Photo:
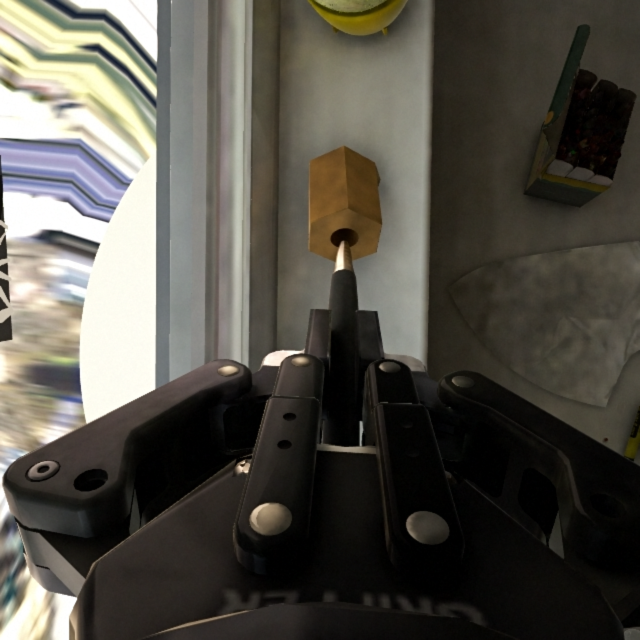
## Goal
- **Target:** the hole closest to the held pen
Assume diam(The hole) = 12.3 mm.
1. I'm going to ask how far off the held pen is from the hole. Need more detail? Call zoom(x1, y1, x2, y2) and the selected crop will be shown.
zoom(310, 200, 410, 300)
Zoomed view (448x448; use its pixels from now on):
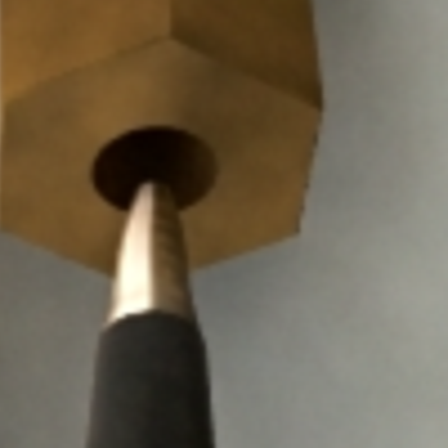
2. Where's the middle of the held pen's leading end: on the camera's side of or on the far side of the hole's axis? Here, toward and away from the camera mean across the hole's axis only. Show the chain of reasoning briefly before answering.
Leading end at (153, 194), hole at (154, 171)
Gap along the axis ≈ 1.4 mm
Pushed straight in, it lands at (152, 184)
Its miss has a component of 12.4 px away from the camera
Scale that way ≈ 7.14 px/mm
Offset = 12.4 / 7.14 = 1.7 mm
So: far side
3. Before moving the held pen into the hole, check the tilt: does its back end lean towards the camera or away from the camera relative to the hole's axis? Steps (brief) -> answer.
If it were straight, the held pen would be seen about 47° from end-on
It's seen about 37° from end-on
Its back end leans 47 - 37 = 10° towards the camera, so its leading end points away from the camera
So: towards
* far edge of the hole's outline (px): (157, 215)
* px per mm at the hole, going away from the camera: 7.2
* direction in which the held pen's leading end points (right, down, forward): [0.04, -0.71, 0.70]
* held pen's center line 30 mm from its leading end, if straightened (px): (167, 439)
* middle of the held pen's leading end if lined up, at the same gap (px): (155, 182)
